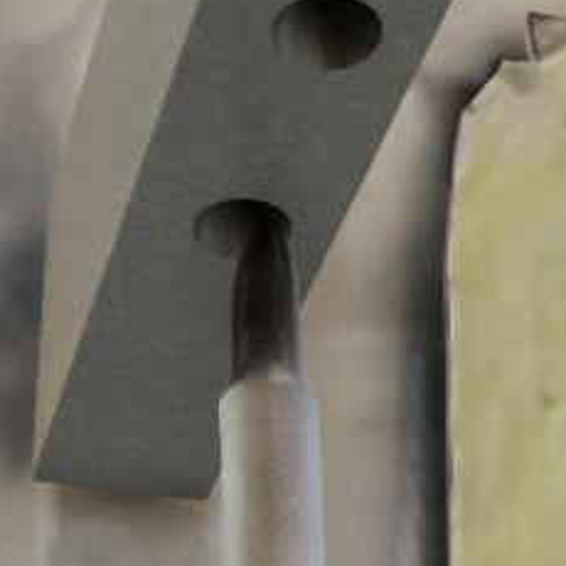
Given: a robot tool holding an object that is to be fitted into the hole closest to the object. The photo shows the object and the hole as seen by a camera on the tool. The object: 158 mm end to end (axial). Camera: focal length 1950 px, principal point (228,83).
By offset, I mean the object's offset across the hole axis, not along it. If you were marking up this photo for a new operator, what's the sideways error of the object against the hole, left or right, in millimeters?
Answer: Right, 2.9 mm
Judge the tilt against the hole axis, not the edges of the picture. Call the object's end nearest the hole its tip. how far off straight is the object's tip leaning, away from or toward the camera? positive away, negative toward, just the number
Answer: +3.5°
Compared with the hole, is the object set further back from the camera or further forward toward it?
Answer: Further forward
